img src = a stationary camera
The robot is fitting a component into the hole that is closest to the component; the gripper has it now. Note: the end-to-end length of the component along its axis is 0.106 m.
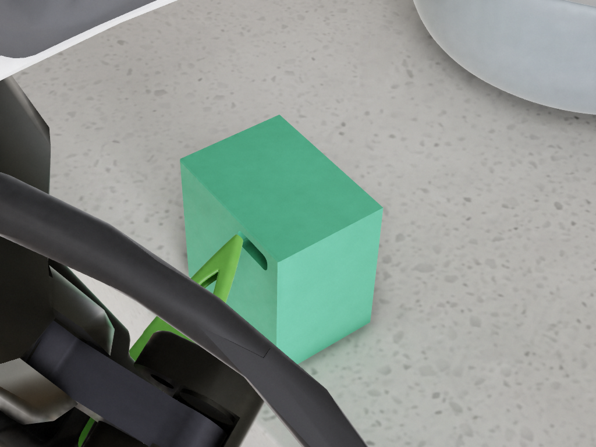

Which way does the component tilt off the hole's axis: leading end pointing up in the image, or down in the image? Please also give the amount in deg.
up, 30 degrees

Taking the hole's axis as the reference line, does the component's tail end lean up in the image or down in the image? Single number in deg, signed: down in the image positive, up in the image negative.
30

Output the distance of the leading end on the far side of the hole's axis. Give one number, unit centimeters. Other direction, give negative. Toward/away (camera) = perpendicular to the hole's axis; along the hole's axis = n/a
-0.93

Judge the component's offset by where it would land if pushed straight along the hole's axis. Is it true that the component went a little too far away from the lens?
No

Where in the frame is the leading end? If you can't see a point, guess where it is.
[239, 237]

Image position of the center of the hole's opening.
[252, 250]

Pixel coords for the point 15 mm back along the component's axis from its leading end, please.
[212, 280]

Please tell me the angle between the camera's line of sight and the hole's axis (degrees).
67 degrees

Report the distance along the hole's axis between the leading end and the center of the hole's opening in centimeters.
0.58 cm

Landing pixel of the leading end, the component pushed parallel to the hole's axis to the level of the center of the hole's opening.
[255, 229]
